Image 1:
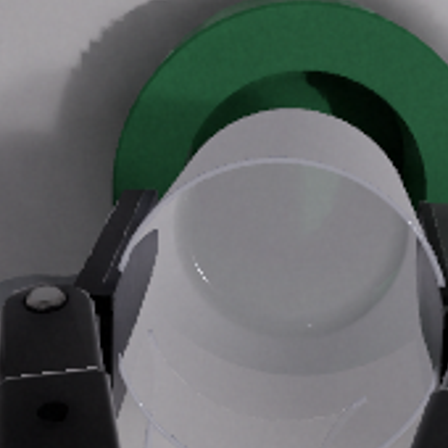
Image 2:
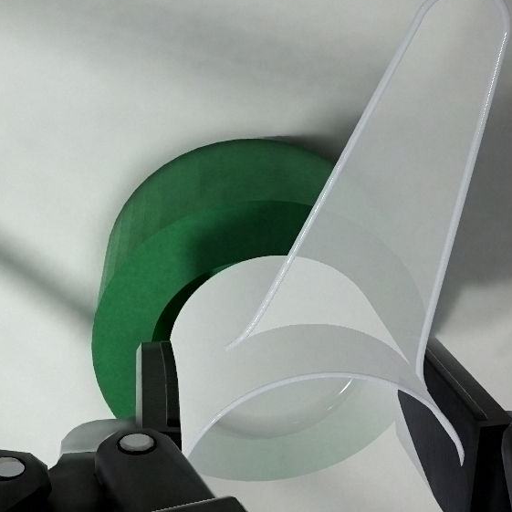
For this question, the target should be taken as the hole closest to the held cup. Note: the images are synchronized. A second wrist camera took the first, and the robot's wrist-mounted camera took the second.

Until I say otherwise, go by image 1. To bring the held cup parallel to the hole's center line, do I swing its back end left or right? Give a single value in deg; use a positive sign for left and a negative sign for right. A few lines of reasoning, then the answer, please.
Leading end at [291, 220]
30 mm back along its center line: [284, 277]
If it were straight, that would be at [297, 272]
The difference has a component of 13.5 px left
At about 6.31 px/mm, that's 13.5 / 6.31 = 2.1 mm
Its back end leans asin(2.1 / 30) = 4° that way, so its leading end points right
Final answer: -4
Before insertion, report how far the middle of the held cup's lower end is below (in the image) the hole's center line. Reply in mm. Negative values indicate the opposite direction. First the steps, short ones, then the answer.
Leading end at [291, 220], hole at [304, 192]
Gap along the axis ≈ 3.0 mm
Pushed straight in, it lands at [290, 216]
Its miss has a component of 24.3 px toward the bottom of the picture
Scale that way ≈ 5.14 px/mm
Offset = 24.3 / 5.14 = 4.7 mm
Final answer: 4.7
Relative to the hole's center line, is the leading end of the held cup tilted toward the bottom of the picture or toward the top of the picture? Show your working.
Leading end at [291, 220]
30 mm back along its center line: [284, 277]
If it were straight, that would be at [297, 272]
The difference has a component of 5.5 px toward the bottom of the picture
At about 6.15 px/mm, that's 5.5 / 6.15 = 0.9 mm
Its back end leans asin(0.9 / 30) = 2° that way, so its leading end points toward the top of the picture
Final answer: up
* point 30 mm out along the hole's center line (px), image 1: [312, 237]
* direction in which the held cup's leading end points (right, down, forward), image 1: [0.03, -0.12, 0.99]
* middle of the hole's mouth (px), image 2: [257, 354]
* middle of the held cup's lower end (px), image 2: [271, 343]
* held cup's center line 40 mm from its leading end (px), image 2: [309, 465]
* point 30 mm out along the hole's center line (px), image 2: [270, 444]
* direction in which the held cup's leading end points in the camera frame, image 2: [-0.03, -0.42, 0.91]
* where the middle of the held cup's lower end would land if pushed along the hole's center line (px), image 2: [269, 336]
